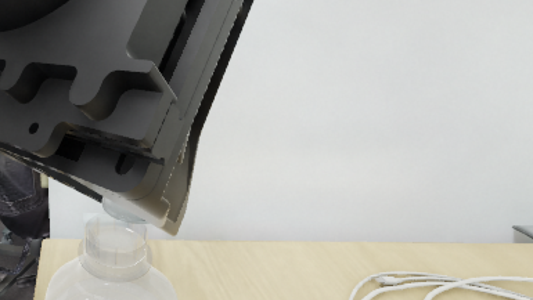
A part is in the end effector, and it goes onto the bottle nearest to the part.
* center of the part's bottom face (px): (136,204)
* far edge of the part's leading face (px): (137,187)
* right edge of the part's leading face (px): (173,206)
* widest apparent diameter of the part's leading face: 71 px
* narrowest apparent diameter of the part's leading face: 36 px
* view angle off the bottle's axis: 52°
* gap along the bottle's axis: 6.5 mm
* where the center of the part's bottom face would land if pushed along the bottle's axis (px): (135,217)

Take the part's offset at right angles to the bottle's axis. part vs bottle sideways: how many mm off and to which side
7.4 mm, right

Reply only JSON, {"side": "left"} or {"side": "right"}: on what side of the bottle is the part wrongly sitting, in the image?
{"side": "right"}

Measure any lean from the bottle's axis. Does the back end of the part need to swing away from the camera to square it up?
No

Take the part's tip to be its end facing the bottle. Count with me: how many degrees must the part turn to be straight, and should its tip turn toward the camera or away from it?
3 degrees, away from the camera.

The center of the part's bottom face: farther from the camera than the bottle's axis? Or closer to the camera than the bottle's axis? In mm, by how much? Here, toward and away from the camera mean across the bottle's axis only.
farther, 9.7 mm
